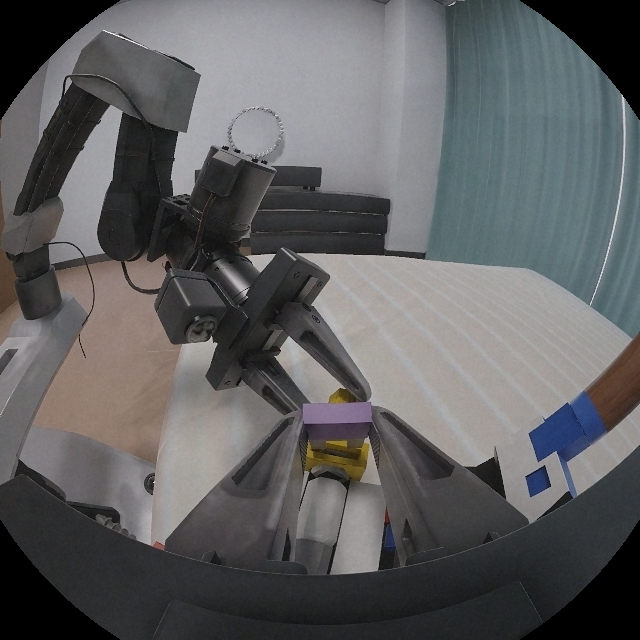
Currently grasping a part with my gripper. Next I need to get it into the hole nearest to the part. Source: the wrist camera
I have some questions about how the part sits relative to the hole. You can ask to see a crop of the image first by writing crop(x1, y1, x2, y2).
crop(270, 350, 410, 490)
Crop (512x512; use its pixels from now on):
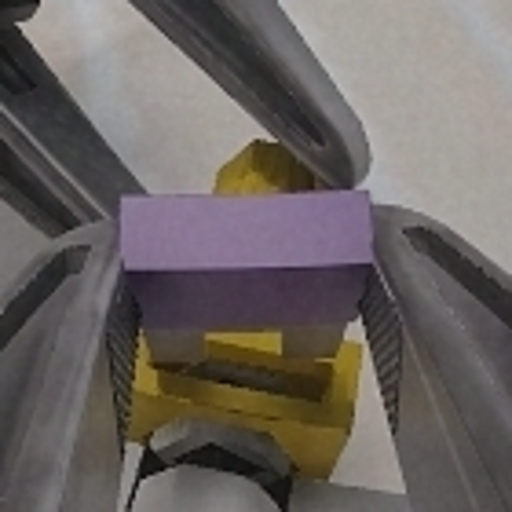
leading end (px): [243, 354]
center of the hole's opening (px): [241, 366]
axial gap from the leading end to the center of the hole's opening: 3.1 mm
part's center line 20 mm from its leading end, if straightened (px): [263, 267]
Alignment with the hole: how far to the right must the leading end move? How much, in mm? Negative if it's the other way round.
+0.2
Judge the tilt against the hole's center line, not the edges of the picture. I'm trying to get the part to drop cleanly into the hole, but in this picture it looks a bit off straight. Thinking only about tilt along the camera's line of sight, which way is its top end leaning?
Toward the camera
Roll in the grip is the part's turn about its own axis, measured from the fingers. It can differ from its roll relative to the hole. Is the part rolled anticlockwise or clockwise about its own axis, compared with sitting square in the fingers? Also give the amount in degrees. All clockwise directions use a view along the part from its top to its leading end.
2 deg clockwise
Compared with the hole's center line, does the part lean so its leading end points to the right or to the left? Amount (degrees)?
3 deg right
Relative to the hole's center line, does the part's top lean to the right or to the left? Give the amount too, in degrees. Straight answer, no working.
3 deg left
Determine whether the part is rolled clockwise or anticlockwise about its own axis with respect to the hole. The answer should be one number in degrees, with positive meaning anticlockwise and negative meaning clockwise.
+12
